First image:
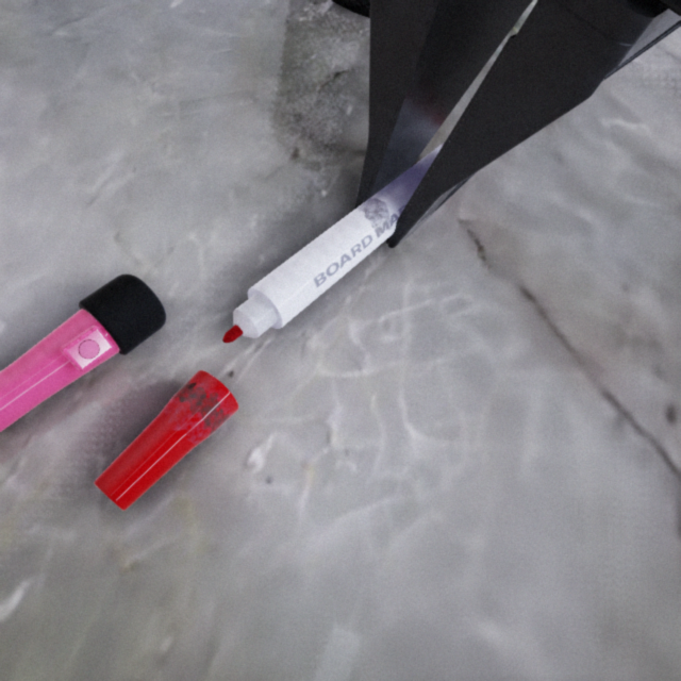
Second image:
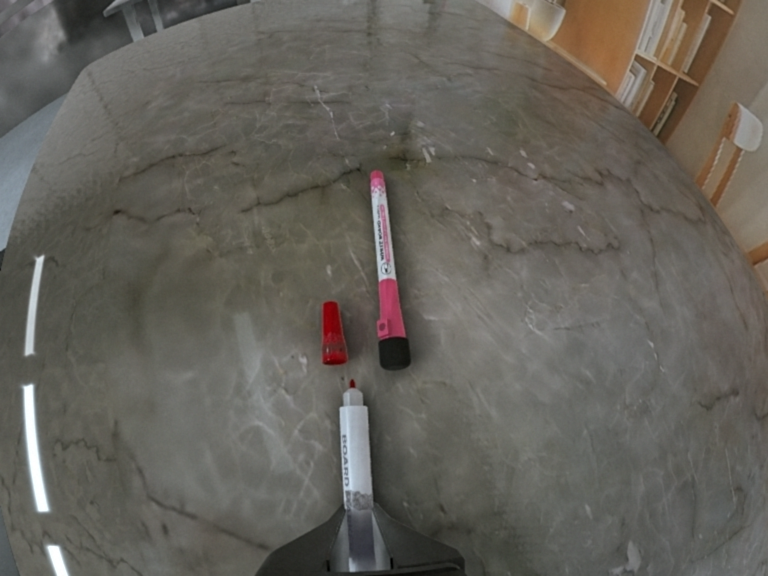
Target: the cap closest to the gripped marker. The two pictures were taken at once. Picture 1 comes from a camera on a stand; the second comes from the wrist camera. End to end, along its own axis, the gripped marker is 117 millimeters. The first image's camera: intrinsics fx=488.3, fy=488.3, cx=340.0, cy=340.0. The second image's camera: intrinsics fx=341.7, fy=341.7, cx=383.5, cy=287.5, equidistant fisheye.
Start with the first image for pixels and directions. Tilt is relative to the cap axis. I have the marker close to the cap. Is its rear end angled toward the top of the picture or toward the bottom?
Bottom
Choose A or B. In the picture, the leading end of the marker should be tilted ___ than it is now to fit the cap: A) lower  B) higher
A
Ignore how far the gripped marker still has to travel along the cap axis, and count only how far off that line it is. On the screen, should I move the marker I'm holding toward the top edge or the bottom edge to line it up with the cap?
bottom
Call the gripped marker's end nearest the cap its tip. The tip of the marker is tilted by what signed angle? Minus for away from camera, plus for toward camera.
-2°
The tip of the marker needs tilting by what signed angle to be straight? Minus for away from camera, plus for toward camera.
+2°
